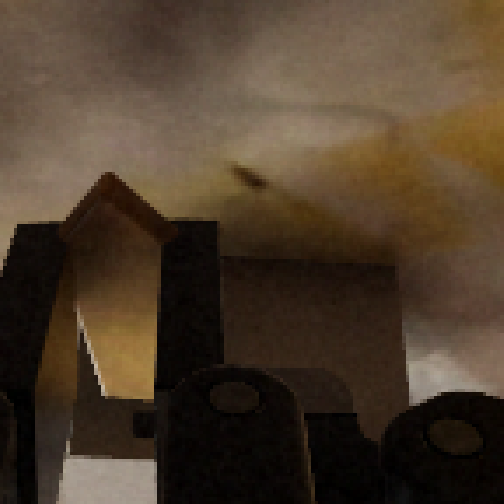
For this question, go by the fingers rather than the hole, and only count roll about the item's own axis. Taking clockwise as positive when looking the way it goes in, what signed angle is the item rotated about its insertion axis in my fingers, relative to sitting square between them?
6°

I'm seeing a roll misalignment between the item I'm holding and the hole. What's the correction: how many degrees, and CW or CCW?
5° CCW

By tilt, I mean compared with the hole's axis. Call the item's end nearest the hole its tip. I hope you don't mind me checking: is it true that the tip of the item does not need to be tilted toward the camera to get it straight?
No

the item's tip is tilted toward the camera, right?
no

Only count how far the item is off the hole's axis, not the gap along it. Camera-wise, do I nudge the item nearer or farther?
farther

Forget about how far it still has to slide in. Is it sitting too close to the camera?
Yes

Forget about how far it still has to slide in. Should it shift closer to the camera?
No

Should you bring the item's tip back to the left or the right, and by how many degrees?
The left, 6°

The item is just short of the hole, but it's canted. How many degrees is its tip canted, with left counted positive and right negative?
-6°

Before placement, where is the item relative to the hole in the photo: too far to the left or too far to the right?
It's too far to the left.

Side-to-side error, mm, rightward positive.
-6 mm
